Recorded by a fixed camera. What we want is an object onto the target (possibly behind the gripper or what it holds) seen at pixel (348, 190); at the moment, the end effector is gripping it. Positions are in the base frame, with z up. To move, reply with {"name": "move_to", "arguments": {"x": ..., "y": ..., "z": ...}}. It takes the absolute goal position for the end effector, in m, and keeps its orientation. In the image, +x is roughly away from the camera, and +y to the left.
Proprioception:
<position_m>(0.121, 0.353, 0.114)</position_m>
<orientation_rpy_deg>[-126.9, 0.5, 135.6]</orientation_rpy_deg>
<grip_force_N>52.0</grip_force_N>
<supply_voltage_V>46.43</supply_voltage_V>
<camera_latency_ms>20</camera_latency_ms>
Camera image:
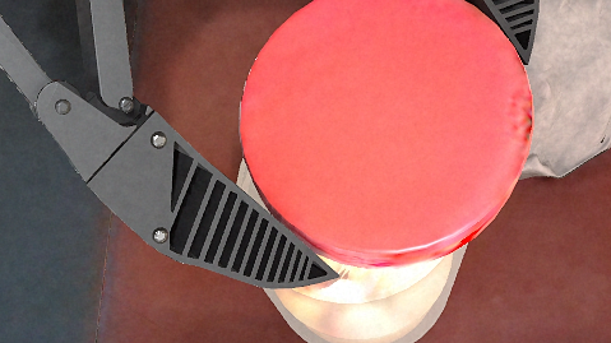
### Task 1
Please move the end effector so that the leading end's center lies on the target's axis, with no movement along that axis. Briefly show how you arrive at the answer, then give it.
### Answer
Now at (0.121, 0.353, 0.114)
Move by (-0.009, 0.010, 0.000)
x: 0.121 - 0.009 = 0.112
y: 0.353 + 0.010 = 0.363
z: 0.114 + 0.000 = 0.114
=> {"name": "move_to", "arguments": {"x": 0.112, "y": 0.363, "z": 0.114}}
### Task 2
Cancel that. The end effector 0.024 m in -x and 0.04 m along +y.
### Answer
{"name": "move_to", "arguments": {"x": 0.097, "y": 0.393, "z": 0.114}}
